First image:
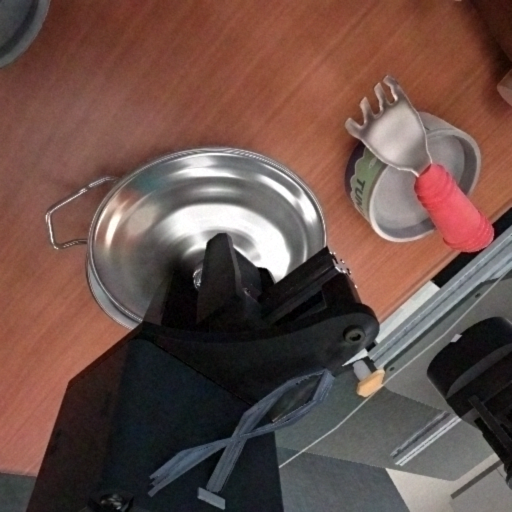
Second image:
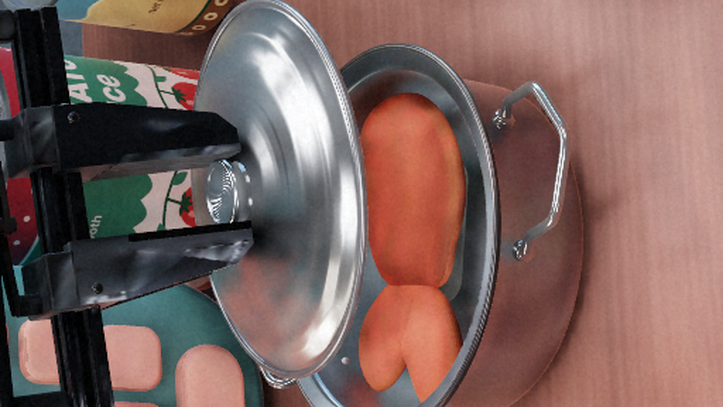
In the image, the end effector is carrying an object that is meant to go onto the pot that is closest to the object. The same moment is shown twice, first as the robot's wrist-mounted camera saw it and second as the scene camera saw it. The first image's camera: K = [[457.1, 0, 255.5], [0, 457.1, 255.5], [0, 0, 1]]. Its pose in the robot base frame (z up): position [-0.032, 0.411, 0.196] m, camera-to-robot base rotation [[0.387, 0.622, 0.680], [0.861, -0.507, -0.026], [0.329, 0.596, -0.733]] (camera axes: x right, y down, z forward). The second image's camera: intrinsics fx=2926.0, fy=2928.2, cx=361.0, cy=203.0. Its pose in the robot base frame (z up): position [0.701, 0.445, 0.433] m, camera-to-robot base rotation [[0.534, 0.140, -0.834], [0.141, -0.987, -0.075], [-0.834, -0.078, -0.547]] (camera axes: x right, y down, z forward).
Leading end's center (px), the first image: (211, 251)
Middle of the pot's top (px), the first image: (200, 262)
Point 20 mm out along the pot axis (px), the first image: (211, 291)
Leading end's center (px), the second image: (282, 187)
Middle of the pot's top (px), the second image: (377, 242)
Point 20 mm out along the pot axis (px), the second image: (309, 237)
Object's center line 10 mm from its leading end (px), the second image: (246, 191)
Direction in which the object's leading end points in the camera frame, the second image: [0.88, -0.09, 0.47]
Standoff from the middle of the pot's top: 18.6 mm
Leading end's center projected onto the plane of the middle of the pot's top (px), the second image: (345, 193)
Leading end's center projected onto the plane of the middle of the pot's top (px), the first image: (200, 226)

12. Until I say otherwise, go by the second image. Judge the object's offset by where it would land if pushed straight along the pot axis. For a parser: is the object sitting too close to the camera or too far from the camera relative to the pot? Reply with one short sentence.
It is too far from the camera.

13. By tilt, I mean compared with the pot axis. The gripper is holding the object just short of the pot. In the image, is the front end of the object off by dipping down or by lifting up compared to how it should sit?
up

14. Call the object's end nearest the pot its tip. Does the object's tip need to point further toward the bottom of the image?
Yes

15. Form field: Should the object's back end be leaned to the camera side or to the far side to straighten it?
The back end should be leaned 4.9° to the camera side.

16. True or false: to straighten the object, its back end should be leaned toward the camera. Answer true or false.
true
